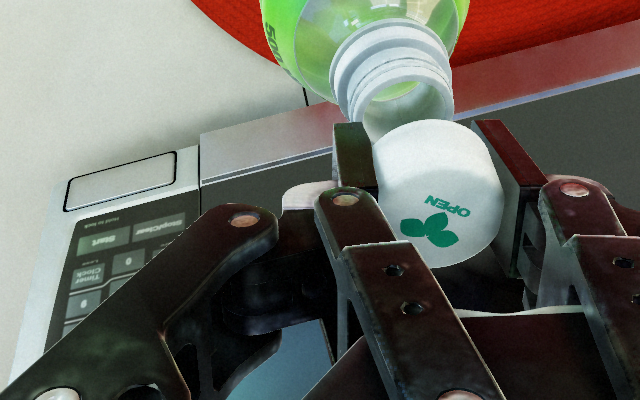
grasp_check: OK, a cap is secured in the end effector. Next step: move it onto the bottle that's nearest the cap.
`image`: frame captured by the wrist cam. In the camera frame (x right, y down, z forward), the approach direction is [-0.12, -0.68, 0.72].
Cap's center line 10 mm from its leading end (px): (431, 199)
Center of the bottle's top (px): (404, 117)
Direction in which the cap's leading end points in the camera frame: [-0.05, -0.63, 0.77]
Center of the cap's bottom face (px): (424, 171)
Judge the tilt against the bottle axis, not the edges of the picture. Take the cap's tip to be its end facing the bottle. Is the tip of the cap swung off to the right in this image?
Yes.
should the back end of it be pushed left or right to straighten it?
right
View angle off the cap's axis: 39°
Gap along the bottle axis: 21.0 mm
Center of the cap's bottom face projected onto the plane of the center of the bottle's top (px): (405, 116)
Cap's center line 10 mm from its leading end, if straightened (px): (434, 201)
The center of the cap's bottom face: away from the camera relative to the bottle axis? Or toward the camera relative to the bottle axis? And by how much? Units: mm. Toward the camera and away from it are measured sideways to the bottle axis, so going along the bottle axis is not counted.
0.1 mm toward
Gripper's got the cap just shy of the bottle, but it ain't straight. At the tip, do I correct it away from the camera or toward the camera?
Toward
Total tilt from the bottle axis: 6°
